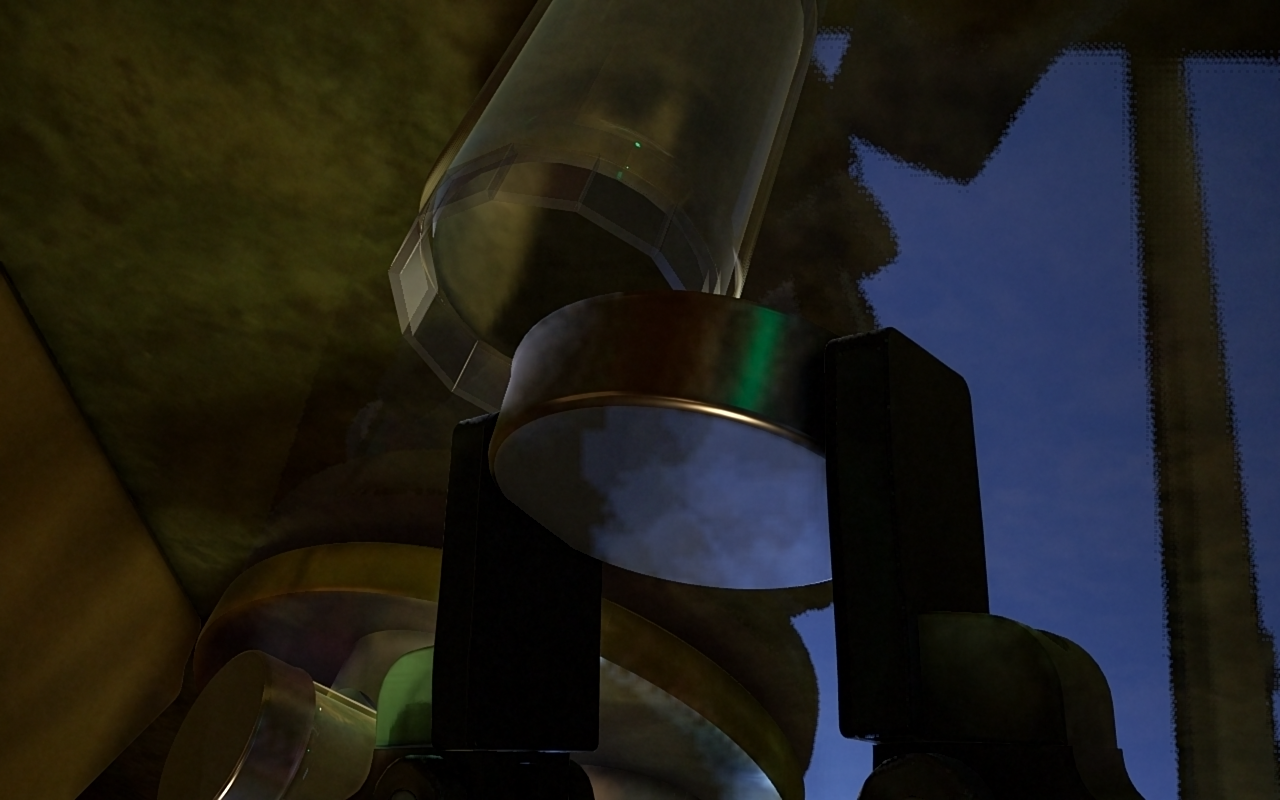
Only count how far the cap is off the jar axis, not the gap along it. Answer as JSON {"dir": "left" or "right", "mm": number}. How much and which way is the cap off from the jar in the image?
{"dir": "right", "mm": 20}

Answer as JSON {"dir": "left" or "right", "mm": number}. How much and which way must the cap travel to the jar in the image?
{"dir": "left", "mm": 20}

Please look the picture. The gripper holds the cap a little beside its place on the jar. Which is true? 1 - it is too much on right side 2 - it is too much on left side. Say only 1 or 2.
1

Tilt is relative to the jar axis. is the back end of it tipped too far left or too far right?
right

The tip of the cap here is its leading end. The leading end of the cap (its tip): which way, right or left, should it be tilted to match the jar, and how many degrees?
Right, 5°

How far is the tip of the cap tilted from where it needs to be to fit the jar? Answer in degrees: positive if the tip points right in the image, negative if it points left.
-5°

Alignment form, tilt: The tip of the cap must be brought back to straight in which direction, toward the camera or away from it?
The tip must be brought back 13° away from the camera.

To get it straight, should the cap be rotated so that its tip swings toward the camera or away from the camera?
Away from the camera
